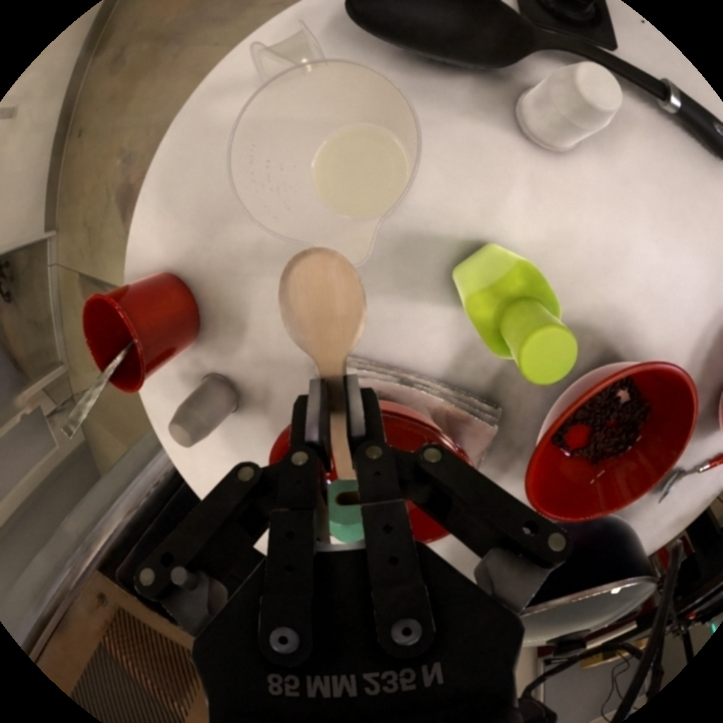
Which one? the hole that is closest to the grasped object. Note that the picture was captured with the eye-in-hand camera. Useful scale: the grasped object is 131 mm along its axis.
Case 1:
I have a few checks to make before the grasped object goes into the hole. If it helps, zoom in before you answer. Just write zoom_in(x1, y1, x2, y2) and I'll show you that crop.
zoom_in(290, 420, 410, 540)
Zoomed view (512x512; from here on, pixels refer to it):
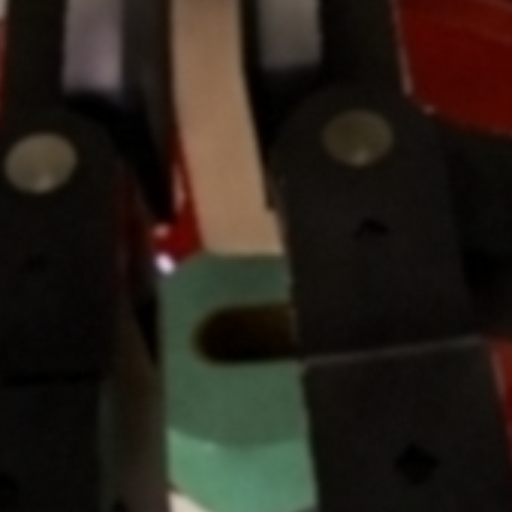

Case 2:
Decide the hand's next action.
Swing the grasped object's back end 4° to the left and 9° away from the viewer, pivoting on its leading end. Shift the grasped object 0.24 cm to the left. Then push it straight in.

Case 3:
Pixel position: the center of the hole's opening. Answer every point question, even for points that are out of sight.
[259, 333]

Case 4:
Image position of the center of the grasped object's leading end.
[250, 244]

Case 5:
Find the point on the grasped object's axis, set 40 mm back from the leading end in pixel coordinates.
[219, 51]

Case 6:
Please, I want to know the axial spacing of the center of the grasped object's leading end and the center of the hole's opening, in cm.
2.18 cm

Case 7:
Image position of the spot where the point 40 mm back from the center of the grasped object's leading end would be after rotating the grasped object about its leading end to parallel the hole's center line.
[189, 24]
